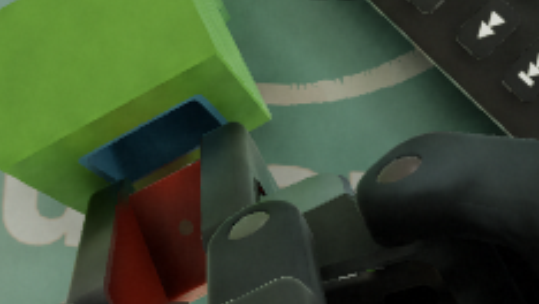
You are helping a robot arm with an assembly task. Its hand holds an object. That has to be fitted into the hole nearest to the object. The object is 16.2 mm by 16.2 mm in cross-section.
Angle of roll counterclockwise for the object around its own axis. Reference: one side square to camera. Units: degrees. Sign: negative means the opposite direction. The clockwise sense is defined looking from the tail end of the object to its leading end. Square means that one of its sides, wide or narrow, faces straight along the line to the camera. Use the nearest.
10

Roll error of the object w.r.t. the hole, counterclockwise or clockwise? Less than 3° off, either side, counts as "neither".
neither

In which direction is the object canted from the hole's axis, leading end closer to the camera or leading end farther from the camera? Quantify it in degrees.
closer, 8°

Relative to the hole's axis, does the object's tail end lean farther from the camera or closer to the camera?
farther

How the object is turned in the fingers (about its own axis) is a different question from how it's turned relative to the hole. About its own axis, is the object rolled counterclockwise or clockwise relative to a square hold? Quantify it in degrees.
0°

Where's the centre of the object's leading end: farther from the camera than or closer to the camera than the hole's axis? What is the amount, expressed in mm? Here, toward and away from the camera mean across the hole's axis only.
farther, 8 mm

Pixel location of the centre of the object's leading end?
(177, 180)

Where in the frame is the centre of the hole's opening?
(158, 143)

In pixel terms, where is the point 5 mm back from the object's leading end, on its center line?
(189, 211)

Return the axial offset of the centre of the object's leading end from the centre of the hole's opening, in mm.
4 mm

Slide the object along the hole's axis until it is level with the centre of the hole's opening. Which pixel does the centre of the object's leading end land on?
(167, 158)
